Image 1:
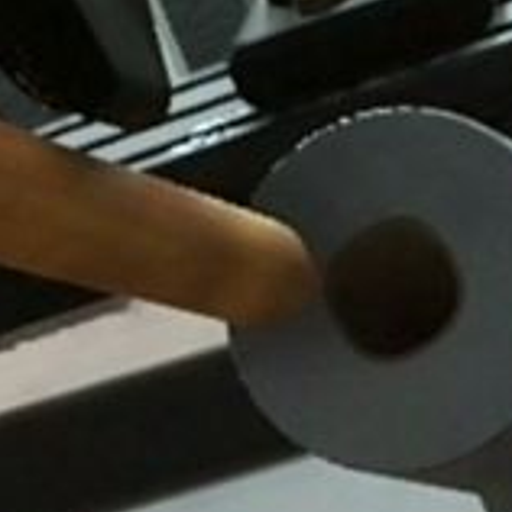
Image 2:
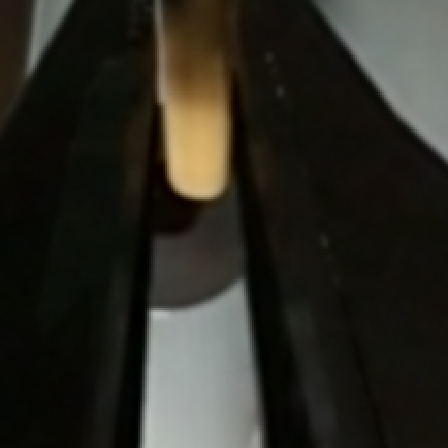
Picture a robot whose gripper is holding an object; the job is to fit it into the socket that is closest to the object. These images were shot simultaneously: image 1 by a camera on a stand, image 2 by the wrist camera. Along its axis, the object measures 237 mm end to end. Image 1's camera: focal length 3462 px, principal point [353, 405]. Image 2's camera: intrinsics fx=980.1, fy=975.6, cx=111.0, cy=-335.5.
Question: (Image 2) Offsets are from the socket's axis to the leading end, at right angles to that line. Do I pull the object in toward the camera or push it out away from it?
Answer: Push it out away from the camera, 2.9 mm.
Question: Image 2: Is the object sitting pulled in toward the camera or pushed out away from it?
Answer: Pulled in toward the camera, 2.9 mm.
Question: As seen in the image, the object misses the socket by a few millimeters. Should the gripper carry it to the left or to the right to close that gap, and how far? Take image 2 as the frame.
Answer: To the left, 4.6 mm
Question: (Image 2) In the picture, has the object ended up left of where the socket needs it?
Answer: No
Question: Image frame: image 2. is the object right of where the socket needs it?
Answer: yes
